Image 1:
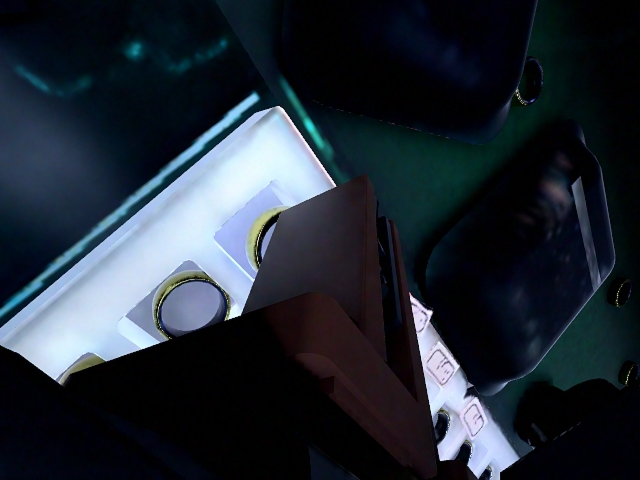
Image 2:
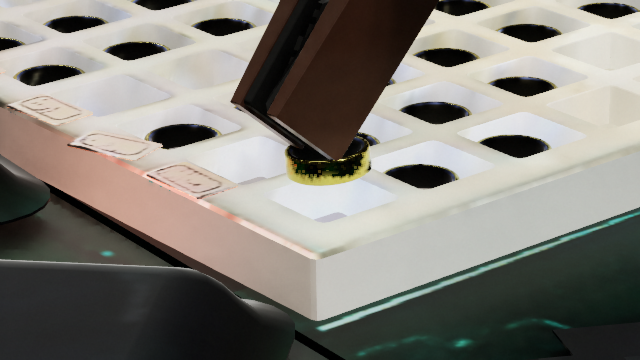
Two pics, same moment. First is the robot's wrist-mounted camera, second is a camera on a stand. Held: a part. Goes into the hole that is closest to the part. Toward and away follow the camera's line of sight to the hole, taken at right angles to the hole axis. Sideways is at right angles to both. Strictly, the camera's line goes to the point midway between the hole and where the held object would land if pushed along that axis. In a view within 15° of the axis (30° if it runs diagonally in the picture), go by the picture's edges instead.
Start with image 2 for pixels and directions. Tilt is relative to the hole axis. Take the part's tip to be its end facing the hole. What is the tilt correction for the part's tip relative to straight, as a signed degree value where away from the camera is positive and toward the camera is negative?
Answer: +2°
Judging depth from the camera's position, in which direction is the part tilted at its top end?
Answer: Away from the camera's position
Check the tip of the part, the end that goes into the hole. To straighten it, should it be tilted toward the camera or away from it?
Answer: Away from it
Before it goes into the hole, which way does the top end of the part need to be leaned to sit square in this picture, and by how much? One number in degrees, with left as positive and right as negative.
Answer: -4°
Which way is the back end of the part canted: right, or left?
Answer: It's canted left.
